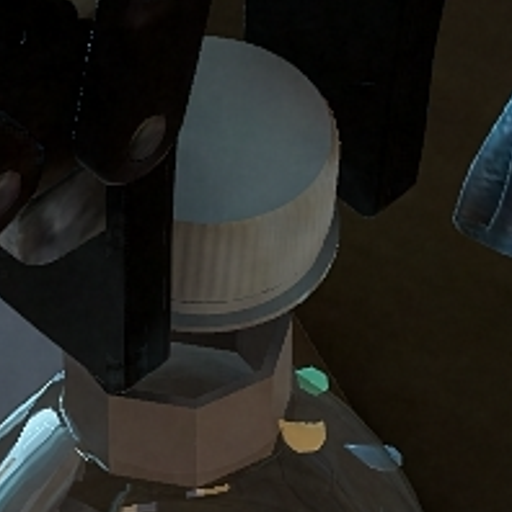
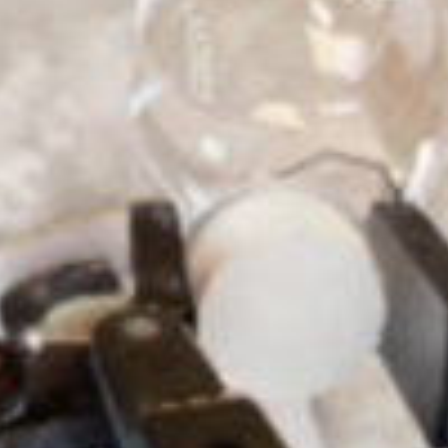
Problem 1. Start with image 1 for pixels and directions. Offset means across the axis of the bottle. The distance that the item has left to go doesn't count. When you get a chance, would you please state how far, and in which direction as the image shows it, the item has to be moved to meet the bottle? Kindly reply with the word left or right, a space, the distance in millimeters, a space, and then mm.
left 2.2 mm

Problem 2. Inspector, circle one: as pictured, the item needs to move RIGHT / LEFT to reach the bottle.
Left

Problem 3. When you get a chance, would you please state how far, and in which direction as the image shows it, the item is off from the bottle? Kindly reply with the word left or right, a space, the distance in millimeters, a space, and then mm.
right 2.2 mm

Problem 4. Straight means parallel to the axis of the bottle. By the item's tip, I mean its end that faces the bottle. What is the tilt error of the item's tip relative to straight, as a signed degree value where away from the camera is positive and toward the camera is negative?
+8°

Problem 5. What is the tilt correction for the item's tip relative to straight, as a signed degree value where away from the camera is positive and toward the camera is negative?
-8°

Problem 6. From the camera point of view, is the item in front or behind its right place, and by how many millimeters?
Behind, 11.1 mm

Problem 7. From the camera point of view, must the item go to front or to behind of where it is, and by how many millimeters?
To front, 11.1 mm

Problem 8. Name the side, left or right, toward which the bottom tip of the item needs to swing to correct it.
right
